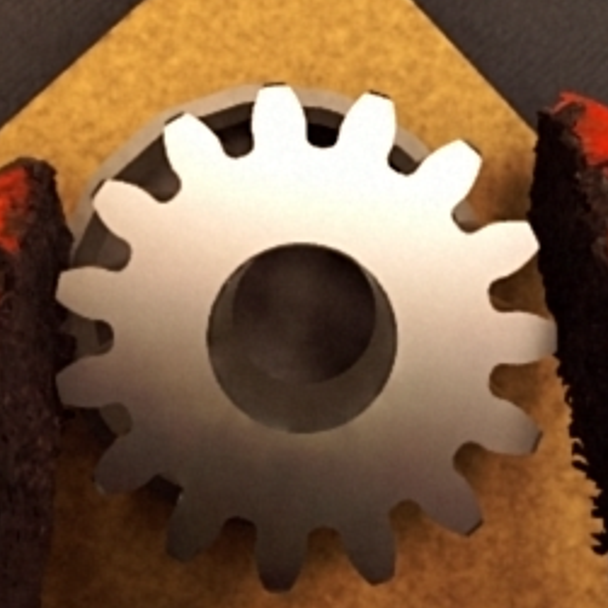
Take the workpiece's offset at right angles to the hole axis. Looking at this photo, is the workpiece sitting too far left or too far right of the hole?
It's sitting too far right.

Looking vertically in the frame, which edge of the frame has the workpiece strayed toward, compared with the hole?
The bottom edge

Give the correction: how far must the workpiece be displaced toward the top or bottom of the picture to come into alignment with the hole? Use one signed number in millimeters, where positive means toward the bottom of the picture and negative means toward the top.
-0.8 mm

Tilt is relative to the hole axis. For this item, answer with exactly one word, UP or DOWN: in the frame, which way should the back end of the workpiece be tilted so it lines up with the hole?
UP

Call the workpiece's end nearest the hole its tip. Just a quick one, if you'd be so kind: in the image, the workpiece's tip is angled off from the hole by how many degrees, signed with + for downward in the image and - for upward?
-2°

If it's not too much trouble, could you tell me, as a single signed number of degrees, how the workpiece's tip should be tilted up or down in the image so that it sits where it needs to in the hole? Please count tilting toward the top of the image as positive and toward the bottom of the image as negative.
-2°
